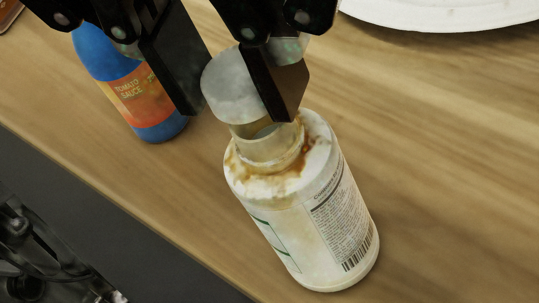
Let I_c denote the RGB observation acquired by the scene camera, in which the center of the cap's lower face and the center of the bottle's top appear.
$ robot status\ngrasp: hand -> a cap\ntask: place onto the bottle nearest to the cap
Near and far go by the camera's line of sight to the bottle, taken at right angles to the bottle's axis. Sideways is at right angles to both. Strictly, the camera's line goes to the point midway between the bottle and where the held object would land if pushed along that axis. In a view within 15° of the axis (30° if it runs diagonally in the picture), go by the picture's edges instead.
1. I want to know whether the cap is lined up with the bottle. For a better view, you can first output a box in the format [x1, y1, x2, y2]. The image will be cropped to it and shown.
[180, 30, 310, 160]
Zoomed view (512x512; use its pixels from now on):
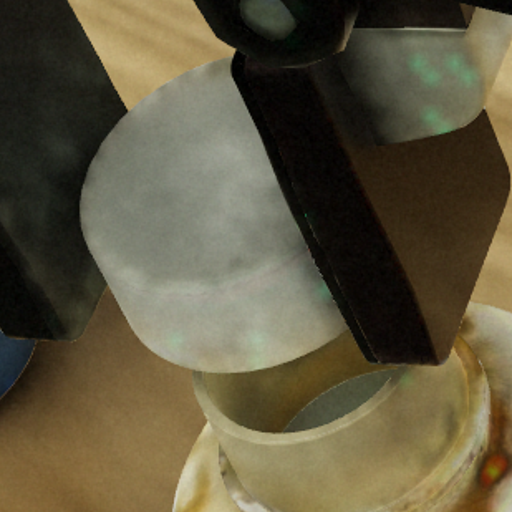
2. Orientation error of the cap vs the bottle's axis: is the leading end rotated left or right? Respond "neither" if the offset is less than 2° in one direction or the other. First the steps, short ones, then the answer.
Leading end at (267, 250)
10 mm back along its center line: (226, 175)
If it were straight, that would be at (226, 175)
The difference has a component of 0.3 px left
At about 11.94 px/mm, that's 0.3 / 11.94 = 0.0 mm
Its back end leans asin(0.0 / 10) = 0° that way
So: neither
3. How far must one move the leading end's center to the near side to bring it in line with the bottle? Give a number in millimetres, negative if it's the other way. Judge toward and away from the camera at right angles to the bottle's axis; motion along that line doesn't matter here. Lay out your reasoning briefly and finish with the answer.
Leading end at (267, 250), bottle at (306, 342)
Gap along the axis ≈ 5.0 mm
Pushed straight on, it lands at (287, 287)
Its miss has a component of 57.7 px to the far side
Scale that way ≈ 8.22 px/mm
Offset = 57.7 / 8.22 = 7.0 mm
So: +7.0
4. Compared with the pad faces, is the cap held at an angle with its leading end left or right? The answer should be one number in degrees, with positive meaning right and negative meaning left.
+1
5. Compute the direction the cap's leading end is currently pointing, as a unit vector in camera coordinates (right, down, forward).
[0.33, 0.58, 0.75]
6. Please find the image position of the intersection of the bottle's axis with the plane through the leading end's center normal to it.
(286, 306)
